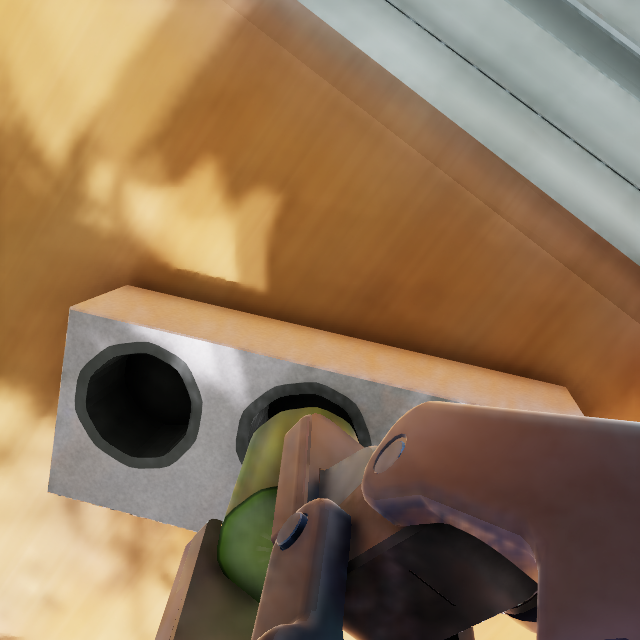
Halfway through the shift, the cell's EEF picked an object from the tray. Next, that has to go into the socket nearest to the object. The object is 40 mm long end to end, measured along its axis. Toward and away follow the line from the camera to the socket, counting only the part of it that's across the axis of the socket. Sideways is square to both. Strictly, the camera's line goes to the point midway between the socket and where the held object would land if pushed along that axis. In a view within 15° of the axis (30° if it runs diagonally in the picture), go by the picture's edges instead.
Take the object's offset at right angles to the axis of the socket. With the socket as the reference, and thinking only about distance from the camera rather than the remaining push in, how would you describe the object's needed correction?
Further from the camera
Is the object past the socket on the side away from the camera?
No
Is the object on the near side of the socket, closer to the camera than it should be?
Yes
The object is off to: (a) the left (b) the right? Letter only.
b
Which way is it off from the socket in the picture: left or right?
Right
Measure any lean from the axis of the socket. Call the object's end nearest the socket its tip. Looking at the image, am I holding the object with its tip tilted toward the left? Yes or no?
Yes
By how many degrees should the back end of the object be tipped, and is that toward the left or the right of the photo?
6°, toward the left.
